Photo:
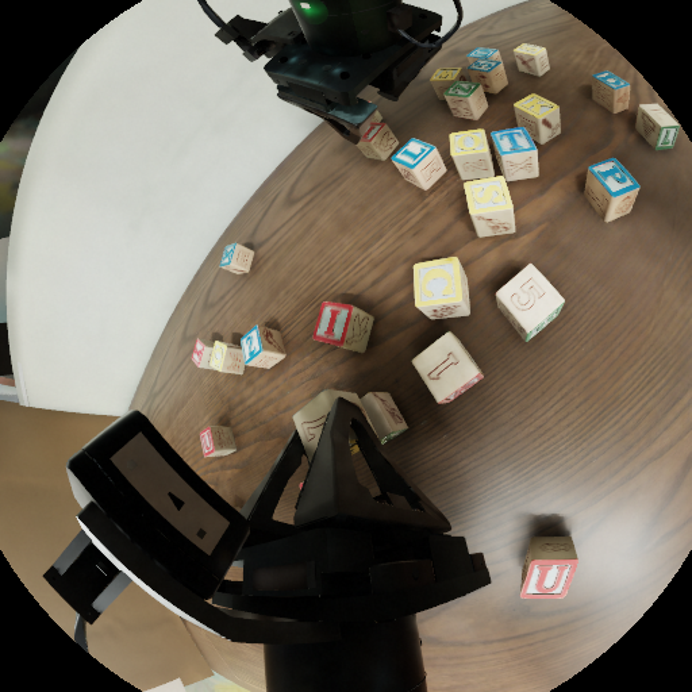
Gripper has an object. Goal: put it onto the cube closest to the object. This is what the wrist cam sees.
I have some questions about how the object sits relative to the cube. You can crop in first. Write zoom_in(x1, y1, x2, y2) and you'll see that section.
zoom_in(270, 350, 410, 490)
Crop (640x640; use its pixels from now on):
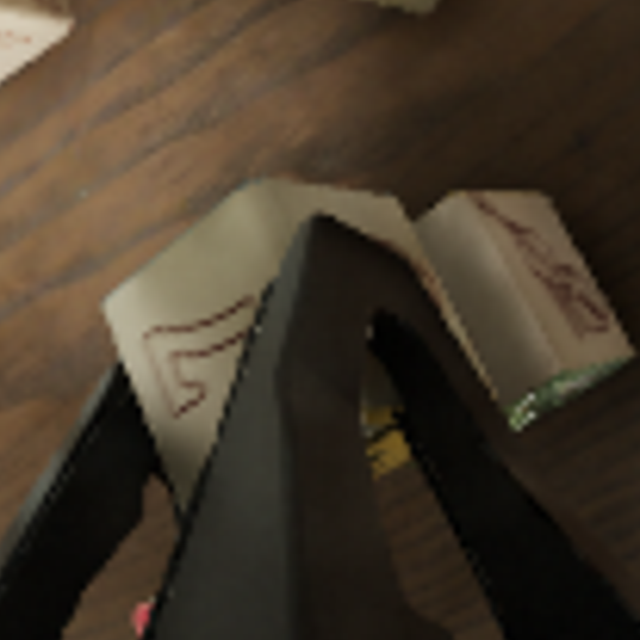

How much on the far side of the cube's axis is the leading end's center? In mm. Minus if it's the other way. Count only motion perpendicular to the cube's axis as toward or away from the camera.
2.0

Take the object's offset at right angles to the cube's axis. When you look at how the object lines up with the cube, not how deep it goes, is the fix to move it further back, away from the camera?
No
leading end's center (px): [370, 352]
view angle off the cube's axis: 31 degrees

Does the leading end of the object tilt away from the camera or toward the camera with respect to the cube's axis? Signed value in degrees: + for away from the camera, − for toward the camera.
-3
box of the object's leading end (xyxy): [253, 198, 505, 501]
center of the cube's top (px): [426, 333]
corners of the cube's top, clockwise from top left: [307, 291], [454, 189], [558, 379], [397, 472]

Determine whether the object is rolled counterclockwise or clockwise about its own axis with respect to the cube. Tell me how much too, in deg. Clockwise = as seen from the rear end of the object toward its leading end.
counterclockwise, 2 degrees
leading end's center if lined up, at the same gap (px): [381, 339]
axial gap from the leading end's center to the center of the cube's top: 11.6 mm
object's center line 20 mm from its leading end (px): [271, 354]
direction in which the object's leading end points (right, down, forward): [0.60, 0.22, 0.77]
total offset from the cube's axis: 2.5 mm
